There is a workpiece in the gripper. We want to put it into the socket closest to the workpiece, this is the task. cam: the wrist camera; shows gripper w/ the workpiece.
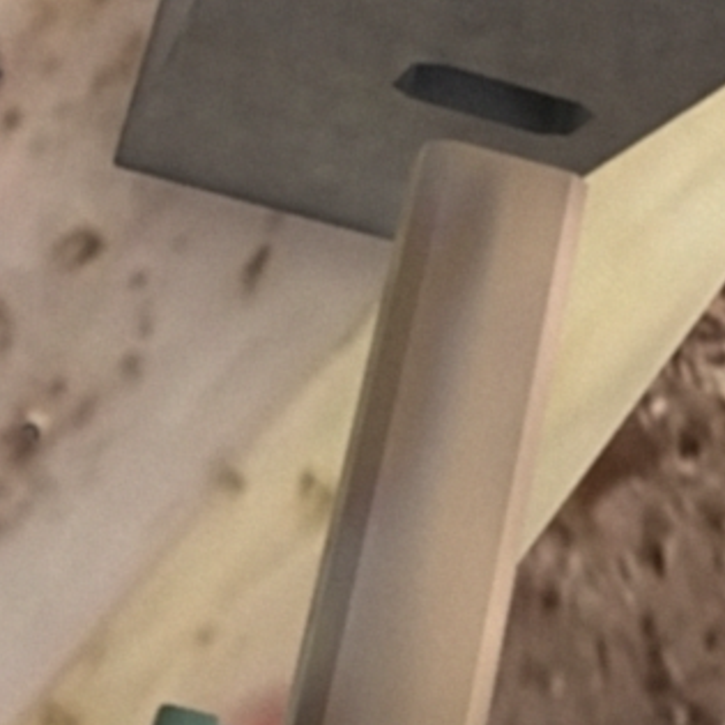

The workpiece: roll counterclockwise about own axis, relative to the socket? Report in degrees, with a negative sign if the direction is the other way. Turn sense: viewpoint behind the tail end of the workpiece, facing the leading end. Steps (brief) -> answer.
Across its leading end, its midline runs from (420, 151) to (579, 194)
Matched to the socket, that would run from (421, 150) to (577, 196)
So it's rolled about 3° counterclockwise
So: 3
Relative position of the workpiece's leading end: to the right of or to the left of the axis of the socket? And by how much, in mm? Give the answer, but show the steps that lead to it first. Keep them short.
Leading end at (499, 173), socket at (492, 100)
Gap along the axis ≈ 6.4 mm
Pushed straight in, it lands at (514, 105)
Its miss has a component of 22.5 px right
Scale that way ≈ 10.97 px/mm
Offset = 22.5 / 10.97 = 2.1 mm
So: 2.1 mm right
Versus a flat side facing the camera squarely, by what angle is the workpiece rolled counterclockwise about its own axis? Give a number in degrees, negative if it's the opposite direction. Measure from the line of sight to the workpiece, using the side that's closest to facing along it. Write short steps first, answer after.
Across its leading end, its midline runs from (420, 151) to (579, 194)
Square to the camera, that would run from (418, 155) to (581, 191)
So it's rolled about 9° clockwise
So: -9
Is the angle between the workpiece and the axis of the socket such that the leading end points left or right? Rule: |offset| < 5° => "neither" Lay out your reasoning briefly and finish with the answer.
Leading end at (499, 173)
30 mm back along its center line: (428, 513)
If it were straight, that would be at (425, 515)
The difference has a component of 1.4 px right
At about 11.93 px/mm, that's 1.4 / 11.93 = 0.1 mm
Its tail end leans asin(0.1 / 30) = 0° that way
So: neither
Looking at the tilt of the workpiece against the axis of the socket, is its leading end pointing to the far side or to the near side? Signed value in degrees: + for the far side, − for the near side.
4
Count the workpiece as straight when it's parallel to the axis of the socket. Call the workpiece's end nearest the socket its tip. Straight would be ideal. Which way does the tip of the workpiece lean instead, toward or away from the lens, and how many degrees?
Away from the lens, 4°
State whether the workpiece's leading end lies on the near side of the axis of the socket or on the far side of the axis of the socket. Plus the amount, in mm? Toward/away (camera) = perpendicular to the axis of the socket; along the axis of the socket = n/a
0.1 mm to the far side
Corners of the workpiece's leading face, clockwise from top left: (431, 134), (594, 178), (564, 210), (408, 168)
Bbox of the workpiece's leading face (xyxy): [408, 134, 594, 210]
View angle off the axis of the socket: 74°
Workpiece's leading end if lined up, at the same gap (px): (477, 168)
